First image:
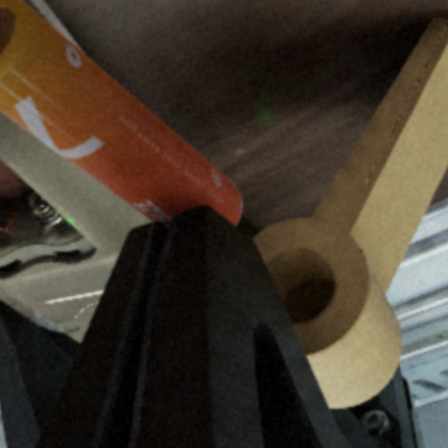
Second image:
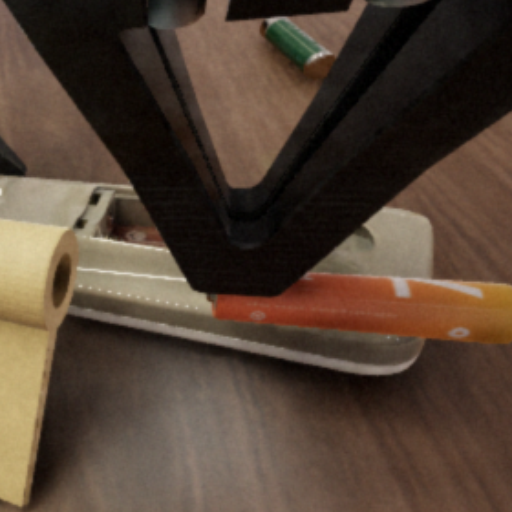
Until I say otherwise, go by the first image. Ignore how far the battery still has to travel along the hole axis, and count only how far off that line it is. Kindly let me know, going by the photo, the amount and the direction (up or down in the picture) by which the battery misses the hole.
Down, 0.6 mm
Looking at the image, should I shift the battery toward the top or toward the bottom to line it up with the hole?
Shift it toward the top of the image.
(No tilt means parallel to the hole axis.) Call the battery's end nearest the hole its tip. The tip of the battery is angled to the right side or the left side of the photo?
It is angled to the right side.
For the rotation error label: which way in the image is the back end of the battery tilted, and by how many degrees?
Left, 12°
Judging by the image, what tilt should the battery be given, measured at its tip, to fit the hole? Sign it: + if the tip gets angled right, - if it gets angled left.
-12°
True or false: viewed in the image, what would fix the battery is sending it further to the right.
True
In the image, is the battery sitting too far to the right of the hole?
No
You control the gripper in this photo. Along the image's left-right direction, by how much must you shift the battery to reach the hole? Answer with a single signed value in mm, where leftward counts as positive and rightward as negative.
-3.7 mm
